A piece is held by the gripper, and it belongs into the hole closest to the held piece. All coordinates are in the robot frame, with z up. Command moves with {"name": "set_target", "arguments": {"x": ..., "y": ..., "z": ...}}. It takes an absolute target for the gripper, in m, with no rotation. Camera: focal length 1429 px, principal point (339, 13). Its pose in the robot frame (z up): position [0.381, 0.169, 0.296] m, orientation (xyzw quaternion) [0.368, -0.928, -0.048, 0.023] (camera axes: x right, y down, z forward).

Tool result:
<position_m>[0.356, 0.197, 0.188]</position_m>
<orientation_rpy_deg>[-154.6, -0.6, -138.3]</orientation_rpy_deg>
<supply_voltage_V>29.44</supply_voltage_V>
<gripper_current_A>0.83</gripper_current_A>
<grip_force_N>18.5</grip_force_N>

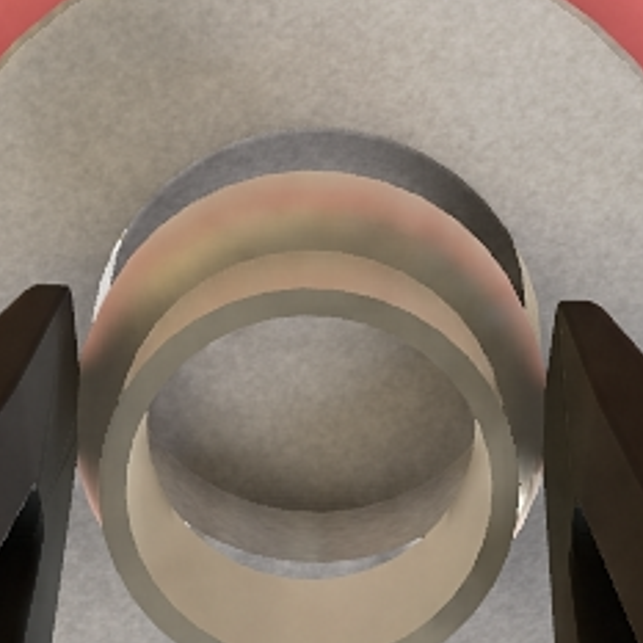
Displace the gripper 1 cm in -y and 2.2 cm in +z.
{"name": "set_target", "arguments": {"x": 0.356, "y": 0.187, "z": 0.210}}
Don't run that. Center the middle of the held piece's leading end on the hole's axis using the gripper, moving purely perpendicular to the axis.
{"name": "set_target", "arguments": {"x": 0.354, "y": 0.198, "z": 0.188}}
